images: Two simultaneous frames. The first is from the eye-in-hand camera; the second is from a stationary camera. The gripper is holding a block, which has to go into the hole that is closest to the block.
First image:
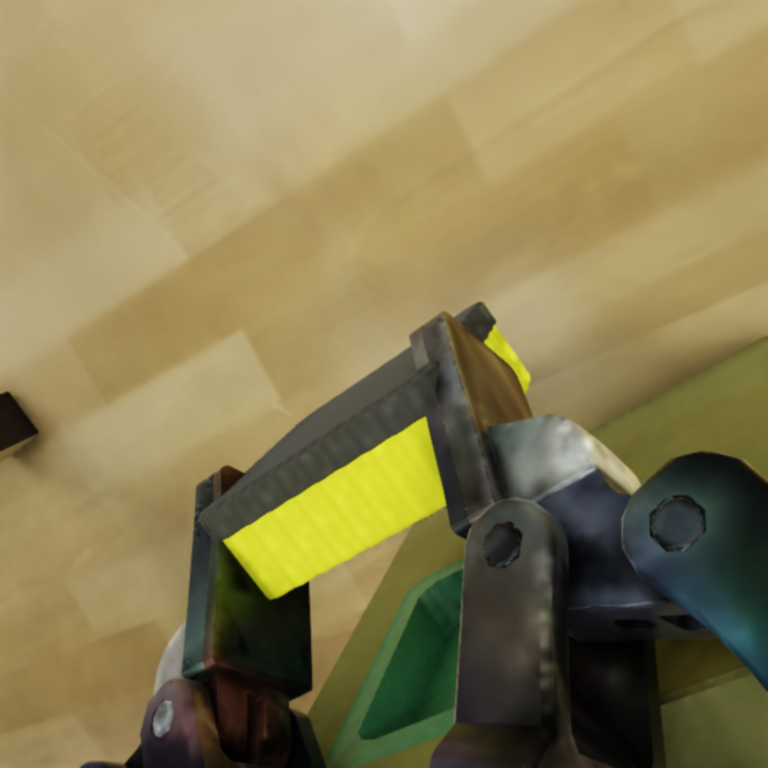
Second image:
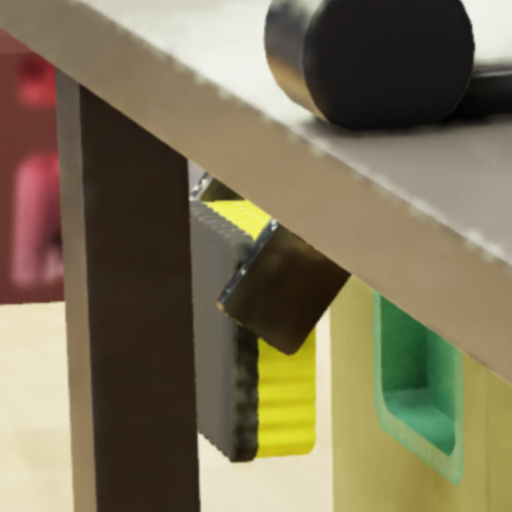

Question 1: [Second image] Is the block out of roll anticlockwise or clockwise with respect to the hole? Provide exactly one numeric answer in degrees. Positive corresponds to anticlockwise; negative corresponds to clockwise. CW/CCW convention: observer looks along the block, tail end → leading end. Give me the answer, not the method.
0
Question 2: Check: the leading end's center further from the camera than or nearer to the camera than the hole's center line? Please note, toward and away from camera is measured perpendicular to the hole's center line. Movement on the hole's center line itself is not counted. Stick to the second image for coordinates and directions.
further
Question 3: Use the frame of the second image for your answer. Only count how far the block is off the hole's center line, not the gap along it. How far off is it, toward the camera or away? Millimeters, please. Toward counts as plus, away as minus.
-1.1 mm
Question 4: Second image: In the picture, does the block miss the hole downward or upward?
It misses upward in the picture.
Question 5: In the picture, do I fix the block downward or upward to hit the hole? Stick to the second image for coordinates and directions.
Fix it downward in the picture.
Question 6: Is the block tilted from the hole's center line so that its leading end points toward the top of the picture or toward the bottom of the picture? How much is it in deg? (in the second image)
down, 1 degree
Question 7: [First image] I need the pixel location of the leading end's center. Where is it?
(408, 482)
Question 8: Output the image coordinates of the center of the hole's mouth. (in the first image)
(495, 609)
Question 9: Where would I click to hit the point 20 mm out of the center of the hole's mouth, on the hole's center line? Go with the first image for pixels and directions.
(437, 527)
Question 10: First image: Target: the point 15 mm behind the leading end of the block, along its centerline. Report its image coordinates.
(361, 418)
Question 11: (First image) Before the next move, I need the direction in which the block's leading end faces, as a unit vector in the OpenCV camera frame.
[0.58, 0.81, 0.09]
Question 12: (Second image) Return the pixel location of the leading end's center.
(284, 324)
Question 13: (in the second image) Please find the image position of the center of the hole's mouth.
(416, 323)
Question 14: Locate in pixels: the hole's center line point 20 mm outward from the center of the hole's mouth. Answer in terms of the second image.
(333, 331)
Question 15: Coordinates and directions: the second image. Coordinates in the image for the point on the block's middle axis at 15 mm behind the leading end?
(221, 328)
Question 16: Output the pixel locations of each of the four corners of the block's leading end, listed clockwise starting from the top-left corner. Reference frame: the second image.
(253, 195), (318, 238), (317, 459), (253, 405)
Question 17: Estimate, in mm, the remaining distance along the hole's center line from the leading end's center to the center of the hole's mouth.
31.1 mm
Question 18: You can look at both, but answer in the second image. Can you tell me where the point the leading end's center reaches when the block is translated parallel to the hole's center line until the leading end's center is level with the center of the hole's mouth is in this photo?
(413, 313)
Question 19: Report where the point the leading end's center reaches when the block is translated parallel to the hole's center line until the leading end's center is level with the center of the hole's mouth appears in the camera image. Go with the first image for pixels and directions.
(501, 612)
